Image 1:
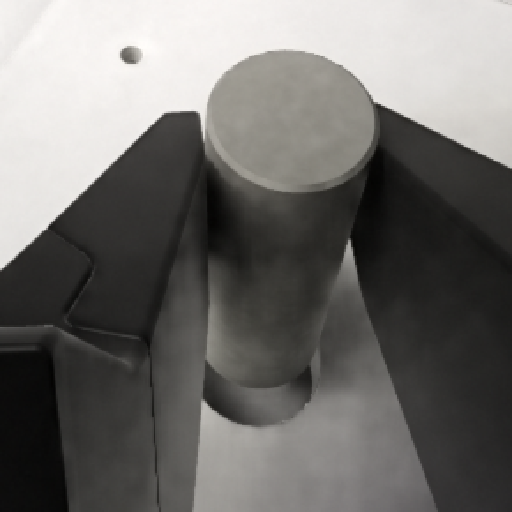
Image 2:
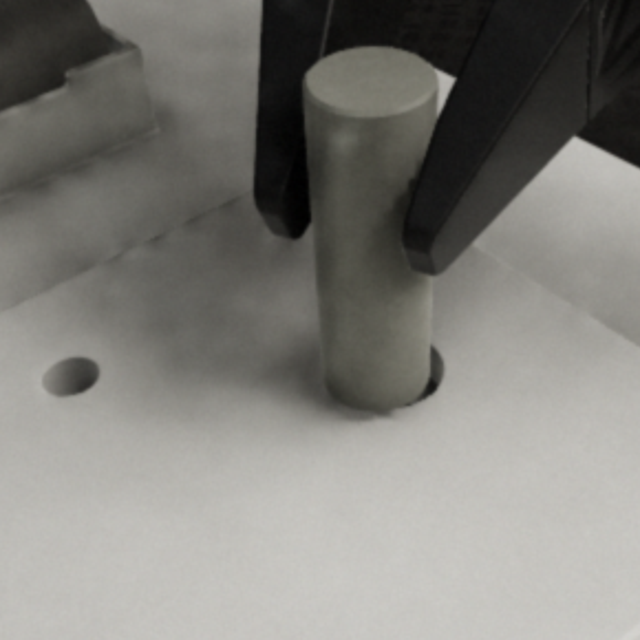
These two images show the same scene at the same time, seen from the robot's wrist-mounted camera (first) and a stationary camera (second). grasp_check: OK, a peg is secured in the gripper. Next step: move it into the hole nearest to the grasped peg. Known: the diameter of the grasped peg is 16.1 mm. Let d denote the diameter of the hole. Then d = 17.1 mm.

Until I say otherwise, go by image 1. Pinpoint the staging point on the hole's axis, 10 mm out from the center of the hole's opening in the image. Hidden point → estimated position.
x=262, y=328

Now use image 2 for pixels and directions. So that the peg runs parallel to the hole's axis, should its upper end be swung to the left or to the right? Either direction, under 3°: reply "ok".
ok

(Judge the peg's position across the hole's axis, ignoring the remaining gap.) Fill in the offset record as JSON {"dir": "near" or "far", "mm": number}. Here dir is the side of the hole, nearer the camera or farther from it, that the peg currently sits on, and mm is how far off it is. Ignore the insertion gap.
{"dir": "near", "mm": 2.9}

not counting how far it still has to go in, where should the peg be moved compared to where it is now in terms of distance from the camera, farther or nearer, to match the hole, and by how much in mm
farther, 2.9 mm

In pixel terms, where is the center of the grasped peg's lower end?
x=375, y=375

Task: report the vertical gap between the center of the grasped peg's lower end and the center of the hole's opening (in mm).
1.4

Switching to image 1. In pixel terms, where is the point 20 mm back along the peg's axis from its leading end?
x=268, y=260

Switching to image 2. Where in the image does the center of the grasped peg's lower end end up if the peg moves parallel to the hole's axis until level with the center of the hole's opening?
x=375, y=381

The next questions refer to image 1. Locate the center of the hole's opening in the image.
x=254, y=358

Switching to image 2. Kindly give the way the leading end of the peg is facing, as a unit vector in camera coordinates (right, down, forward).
[0.05, 0.71, 0.70]

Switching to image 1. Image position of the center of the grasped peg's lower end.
x=256, y=329

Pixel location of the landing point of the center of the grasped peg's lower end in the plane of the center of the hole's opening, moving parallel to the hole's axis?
x=255, y=333

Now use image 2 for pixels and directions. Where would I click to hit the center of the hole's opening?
x=386, y=368

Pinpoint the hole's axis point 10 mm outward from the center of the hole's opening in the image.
x=385, y=318

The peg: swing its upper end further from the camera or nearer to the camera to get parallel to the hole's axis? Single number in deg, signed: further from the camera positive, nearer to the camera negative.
1

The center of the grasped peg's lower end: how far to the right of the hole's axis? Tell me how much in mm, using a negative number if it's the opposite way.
-1.8

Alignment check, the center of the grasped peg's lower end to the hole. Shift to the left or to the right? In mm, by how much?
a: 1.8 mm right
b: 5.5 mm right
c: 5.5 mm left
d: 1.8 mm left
a
